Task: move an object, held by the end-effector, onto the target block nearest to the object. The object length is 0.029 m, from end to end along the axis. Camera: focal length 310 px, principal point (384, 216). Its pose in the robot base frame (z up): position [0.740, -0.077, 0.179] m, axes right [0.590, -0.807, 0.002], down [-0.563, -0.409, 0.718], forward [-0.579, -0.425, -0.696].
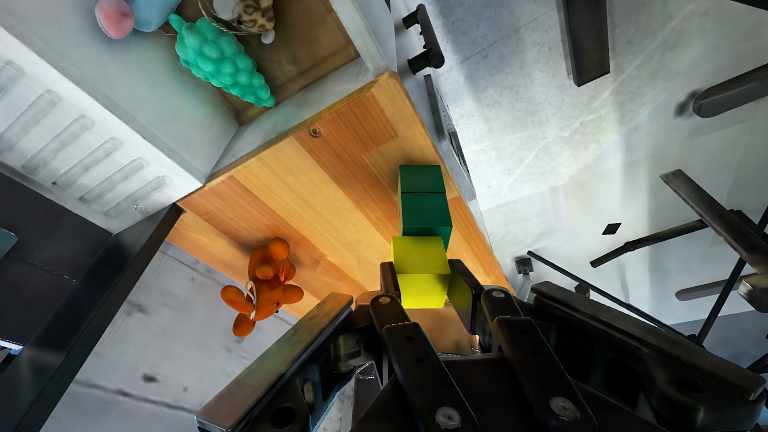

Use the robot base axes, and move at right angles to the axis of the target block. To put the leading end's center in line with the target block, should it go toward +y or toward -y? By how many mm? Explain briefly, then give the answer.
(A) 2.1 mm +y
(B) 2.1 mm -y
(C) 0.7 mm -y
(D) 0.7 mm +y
Move to the right ≈ 7.2 mm, along [0.70, -0.71, 0.00]
Move away from the viewer ≈ -4.3 mm, along [-0.71, -0.70, 0.00]
y: 7.2 × -0.71 + -4.3 × -0.7 = -2.1 mm
=> B

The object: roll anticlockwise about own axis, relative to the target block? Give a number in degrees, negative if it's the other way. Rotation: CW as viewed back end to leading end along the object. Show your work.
Across its leading end, its midline runs from (390, 253) to (438, 253)
Matched to the target block, that would run from (390, 254) to (438, 253)
So it's rolled about 2° clockwise
=> -2

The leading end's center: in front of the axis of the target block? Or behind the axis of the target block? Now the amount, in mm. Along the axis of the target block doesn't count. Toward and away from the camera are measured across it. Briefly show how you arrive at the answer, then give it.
Leading end at (414, 253), target block at (425, 242)
Gap along the axis ≈ 4.2 mm
Pushed straight on, it lands at (414, 248)
Its miss has a component of 4.4 px away from the viewer
Scale that way ≈ 1.02 px/mm
Offset = 4.4 / 1.02 = 4.3 mm
=> Behind, 4.3 mm

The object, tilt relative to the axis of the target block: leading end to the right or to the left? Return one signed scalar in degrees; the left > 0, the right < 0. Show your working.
Leading end at (414, 253)
20 mm back along its center line: (418, 278)
If it were straight, that would be at (417, 282)
The difference has a component of 1.7 px to the right
At about 1.79 px/mm, that's 1.7 / 1.79 = 0.9 mm
Its back end leans asin(0.9 / 20) = 3° that way, so its leading end points to the left
=> 3

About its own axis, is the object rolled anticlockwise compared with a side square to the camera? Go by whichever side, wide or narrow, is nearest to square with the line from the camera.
No

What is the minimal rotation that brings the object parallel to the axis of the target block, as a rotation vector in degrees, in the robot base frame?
[4, -8, 0]

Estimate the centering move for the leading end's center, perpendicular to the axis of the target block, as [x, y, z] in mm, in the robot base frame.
[8.2, -2.1, 0.0]

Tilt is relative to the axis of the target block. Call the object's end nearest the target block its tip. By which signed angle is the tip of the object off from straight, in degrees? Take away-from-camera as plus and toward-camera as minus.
+9°

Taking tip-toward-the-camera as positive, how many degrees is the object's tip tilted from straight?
-9 degrees

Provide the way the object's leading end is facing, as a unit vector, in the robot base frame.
[-0.14, -0.07, -0.99]
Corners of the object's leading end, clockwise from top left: (391, 235), (441, 236), (435, 270), (389, 270)
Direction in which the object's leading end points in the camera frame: [-0.03, -0.60, 0.80]
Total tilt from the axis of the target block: 9°
